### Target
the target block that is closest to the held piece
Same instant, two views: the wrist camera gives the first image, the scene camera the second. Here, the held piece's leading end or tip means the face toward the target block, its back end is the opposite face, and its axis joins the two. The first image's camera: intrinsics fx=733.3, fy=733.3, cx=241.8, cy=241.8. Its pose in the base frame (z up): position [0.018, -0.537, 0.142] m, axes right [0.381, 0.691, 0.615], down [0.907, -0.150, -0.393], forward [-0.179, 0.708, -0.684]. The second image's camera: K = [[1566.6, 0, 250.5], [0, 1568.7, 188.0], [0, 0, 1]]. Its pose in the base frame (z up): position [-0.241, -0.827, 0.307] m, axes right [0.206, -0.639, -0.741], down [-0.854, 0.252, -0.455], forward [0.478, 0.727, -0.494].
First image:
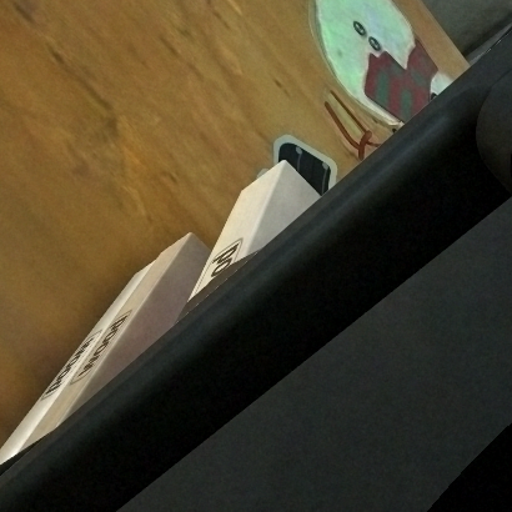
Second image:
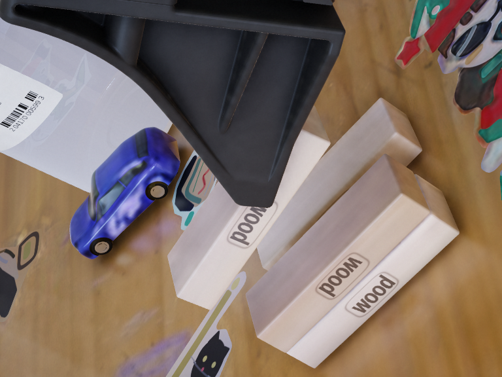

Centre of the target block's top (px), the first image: (159, 372)
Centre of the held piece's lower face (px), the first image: (234, 337)
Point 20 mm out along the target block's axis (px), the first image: (212, 345)
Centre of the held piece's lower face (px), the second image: (263, 209)
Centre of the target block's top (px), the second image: (319, 245)
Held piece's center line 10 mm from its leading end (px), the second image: (238, 198)
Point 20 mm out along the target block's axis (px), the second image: (277, 219)
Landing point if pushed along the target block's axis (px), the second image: (320, 244)
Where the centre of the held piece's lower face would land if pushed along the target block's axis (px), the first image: (158, 374)
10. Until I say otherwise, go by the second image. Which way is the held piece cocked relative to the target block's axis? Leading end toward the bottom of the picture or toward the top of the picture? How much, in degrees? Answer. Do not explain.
Up, 7°
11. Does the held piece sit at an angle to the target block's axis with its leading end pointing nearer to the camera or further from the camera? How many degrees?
Nearer, 4°
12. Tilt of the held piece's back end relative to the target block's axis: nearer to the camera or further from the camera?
Further
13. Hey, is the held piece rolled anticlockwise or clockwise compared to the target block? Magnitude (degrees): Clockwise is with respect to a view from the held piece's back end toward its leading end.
Anticlockwise, 2°
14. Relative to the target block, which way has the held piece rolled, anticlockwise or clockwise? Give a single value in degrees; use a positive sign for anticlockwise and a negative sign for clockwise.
2
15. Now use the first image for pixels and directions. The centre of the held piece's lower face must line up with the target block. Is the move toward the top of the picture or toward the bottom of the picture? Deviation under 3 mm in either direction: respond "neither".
neither
